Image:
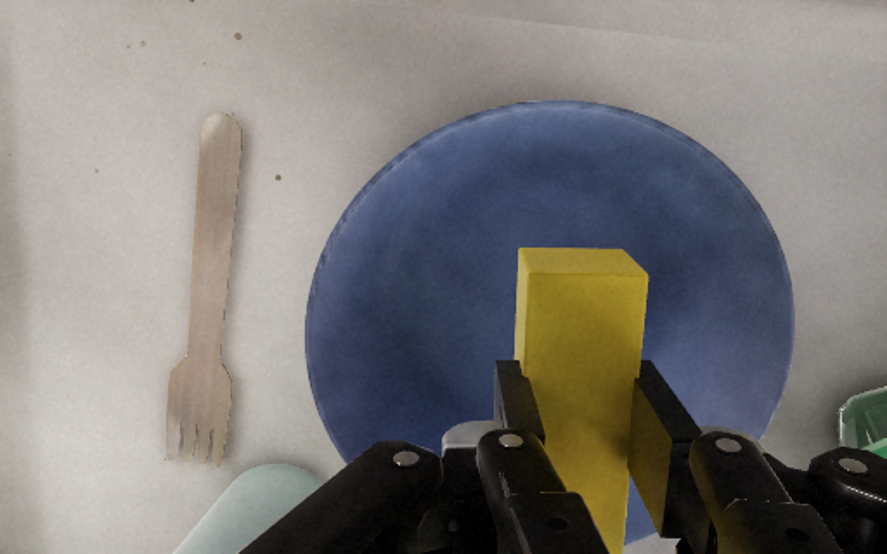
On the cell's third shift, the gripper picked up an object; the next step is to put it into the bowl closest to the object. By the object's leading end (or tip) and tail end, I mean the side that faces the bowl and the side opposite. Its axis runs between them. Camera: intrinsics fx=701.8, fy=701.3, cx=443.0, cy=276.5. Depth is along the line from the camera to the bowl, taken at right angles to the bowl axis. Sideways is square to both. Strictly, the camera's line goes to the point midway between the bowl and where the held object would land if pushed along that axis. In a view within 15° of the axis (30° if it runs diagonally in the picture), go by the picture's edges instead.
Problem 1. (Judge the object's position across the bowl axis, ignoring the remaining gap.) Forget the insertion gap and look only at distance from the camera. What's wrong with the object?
Too close to the camera.

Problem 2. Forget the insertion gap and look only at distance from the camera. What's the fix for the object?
Move it away from the camera.

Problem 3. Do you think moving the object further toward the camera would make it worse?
Yes
